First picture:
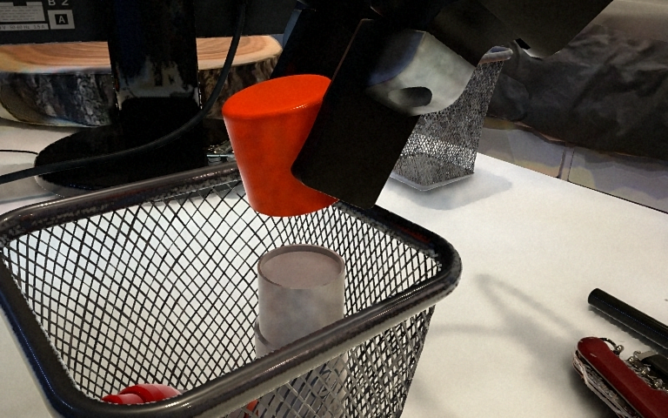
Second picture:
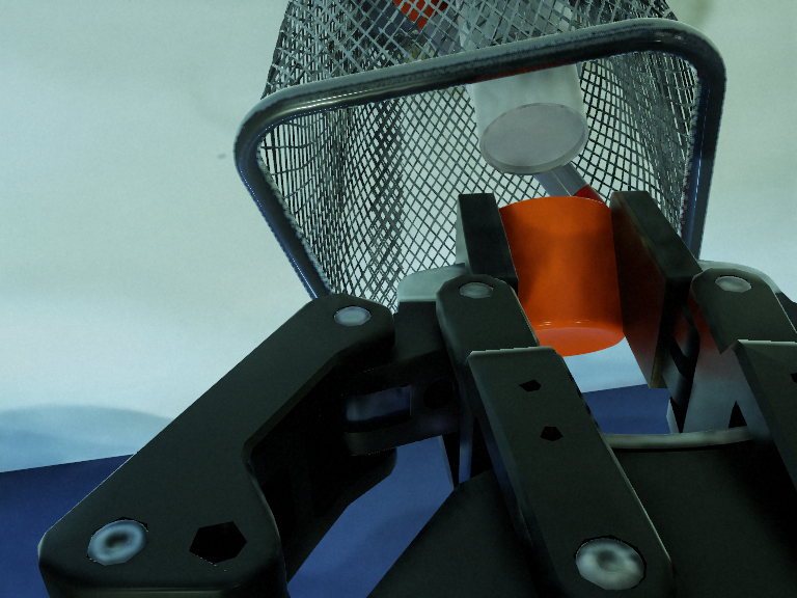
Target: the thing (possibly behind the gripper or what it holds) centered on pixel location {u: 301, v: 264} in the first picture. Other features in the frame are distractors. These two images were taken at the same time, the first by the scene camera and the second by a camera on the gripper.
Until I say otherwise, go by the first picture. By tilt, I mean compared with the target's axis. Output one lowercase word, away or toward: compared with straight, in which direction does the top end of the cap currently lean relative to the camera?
toward

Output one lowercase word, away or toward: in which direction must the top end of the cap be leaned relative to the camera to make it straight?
away

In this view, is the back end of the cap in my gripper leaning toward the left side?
Yes

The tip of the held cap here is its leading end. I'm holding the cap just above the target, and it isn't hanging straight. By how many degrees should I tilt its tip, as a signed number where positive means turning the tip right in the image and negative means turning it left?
-13°

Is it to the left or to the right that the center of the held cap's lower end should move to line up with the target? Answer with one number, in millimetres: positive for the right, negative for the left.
0.1

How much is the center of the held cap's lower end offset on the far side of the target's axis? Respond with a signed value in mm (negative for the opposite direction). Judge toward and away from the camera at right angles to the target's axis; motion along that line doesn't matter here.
0.5
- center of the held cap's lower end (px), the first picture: (301, 188)
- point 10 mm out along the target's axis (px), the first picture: (301, 231)
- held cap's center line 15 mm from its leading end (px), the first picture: (287, 134)
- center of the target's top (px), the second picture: (534, 141)
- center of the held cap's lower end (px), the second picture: (545, 223)
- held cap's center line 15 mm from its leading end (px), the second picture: (551, 293)
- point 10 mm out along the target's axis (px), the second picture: (540, 177)
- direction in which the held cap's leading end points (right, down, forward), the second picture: [-0.03, -0.95, 0.30]
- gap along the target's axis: 21.9 mm
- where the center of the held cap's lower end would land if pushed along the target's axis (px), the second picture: (531, 141)
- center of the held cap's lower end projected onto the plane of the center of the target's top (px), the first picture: (301, 263)
